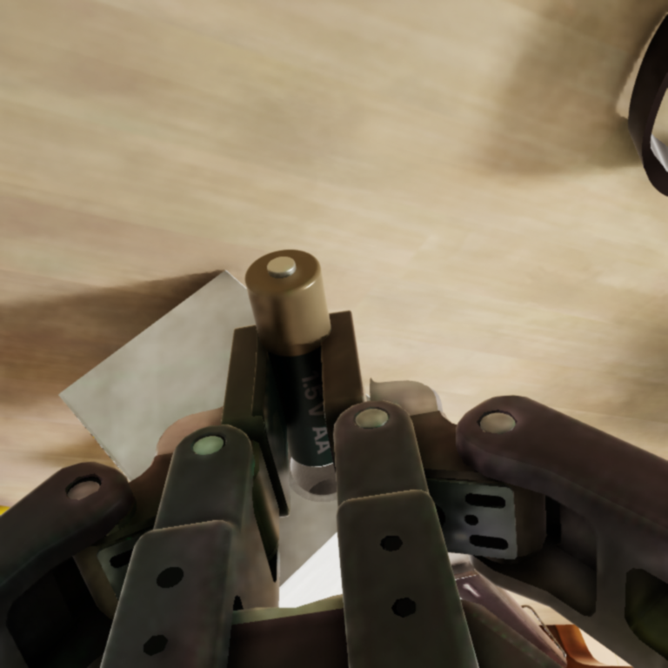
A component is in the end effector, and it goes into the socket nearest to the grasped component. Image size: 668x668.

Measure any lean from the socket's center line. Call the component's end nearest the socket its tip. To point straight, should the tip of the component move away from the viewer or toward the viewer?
away
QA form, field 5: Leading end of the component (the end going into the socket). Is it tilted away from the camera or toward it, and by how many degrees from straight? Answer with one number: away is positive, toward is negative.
-17°
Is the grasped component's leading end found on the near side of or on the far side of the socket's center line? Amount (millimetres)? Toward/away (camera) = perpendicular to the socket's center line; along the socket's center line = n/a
0.2 mm to the far side
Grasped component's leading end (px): [319, 445]
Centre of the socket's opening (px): [323, 463]
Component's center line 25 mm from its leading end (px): [302, 365]
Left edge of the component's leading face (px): [288, 452]
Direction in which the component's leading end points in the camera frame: [0.12, 0.75, 0.65]
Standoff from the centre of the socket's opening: 9.9 mm
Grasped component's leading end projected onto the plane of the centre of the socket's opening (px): [322, 462]
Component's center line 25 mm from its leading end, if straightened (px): [308, 393]
